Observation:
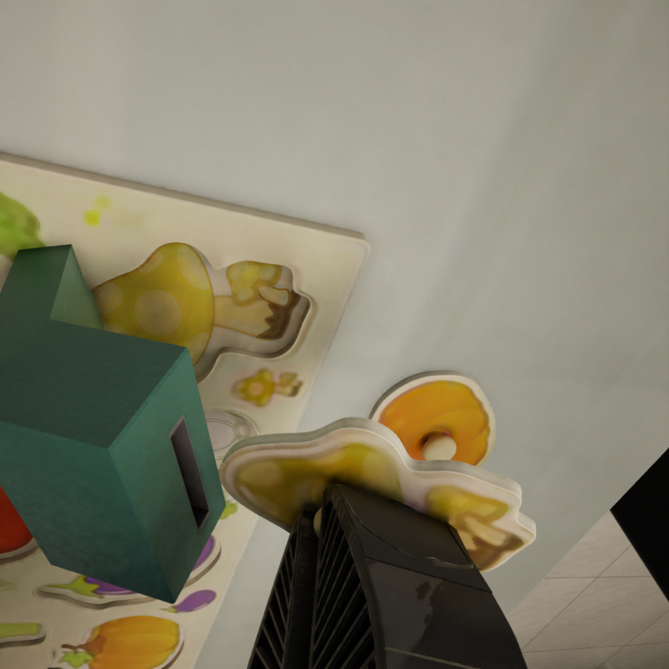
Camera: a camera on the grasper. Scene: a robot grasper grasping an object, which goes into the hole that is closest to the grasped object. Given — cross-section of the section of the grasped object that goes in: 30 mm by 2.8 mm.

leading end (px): (221, 474)
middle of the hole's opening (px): (191, 477)
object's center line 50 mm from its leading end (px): (447, 514)
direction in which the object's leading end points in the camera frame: [-0.97, -0.12, 0.19]
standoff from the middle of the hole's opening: 5.5 mm
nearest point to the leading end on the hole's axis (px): (214, 483)
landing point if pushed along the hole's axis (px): (199, 468)

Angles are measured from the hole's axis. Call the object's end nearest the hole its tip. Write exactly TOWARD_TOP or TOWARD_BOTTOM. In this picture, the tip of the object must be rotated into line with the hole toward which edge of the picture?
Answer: TOWARD_TOP

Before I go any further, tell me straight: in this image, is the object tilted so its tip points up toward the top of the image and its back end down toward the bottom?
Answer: No

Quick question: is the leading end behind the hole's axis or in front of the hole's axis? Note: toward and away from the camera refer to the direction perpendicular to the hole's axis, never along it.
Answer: behind

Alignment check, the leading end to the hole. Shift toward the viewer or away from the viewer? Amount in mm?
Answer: toward, 2.5 mm

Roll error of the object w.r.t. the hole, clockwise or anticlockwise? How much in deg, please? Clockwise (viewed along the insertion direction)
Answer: anticlockwise, 2°

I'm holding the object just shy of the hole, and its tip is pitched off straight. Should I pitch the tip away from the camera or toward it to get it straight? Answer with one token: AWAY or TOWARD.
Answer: AWAY
